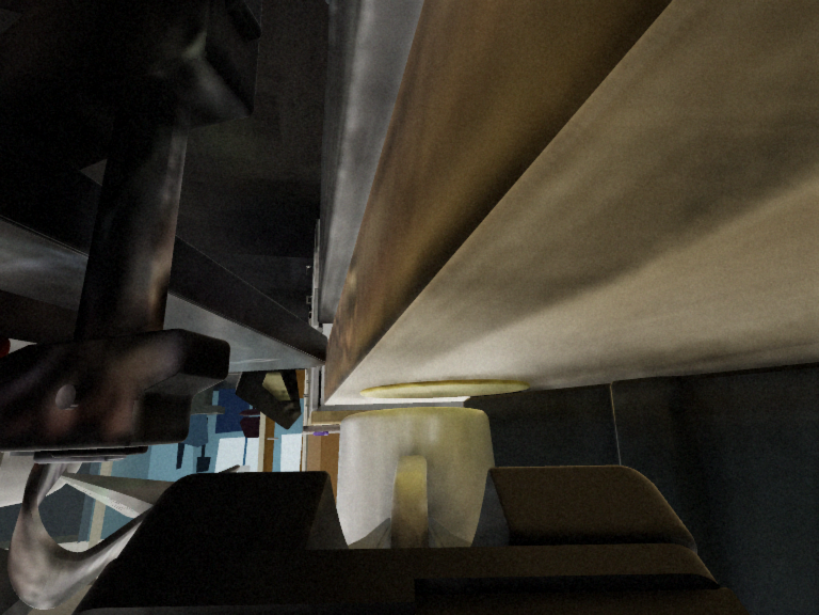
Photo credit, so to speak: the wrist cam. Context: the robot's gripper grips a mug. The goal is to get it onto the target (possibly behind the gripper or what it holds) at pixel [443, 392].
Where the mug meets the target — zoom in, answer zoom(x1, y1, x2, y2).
zoom(270, 225, 660, 615)
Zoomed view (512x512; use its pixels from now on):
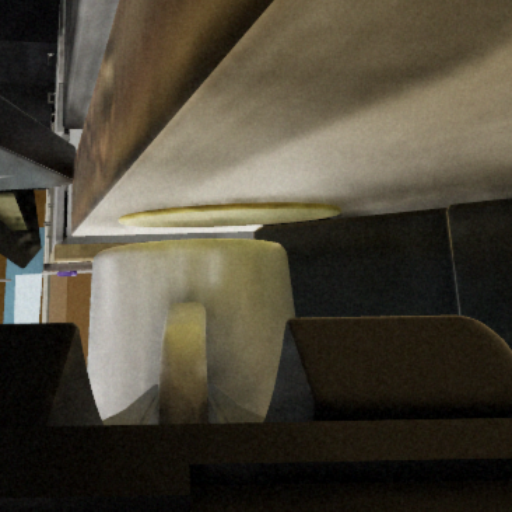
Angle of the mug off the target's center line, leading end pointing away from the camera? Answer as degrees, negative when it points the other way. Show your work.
Leading end at (189, 249)
50 mm back along its center line: (195, 395)
If it were straight, that would be at (195, 393)
The difference has a component of 2.7 px toward the camera
At about 0.69 px/mm, that's 2.7 / 0.69 = 3.9 mm
Its back end leans asin(3.9 / 50) = 4° that way, so its leading end points away from the camera
Answer: +4
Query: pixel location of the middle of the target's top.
(228, 220)
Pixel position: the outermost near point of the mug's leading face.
(185, 238)
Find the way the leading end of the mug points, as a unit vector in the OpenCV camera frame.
[-0.04, -0.93, 0.36]
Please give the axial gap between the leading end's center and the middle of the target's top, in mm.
8.3 mm
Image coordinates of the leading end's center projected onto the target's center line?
(229, 245)
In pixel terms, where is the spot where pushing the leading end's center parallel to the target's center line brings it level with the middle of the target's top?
(188, 227)
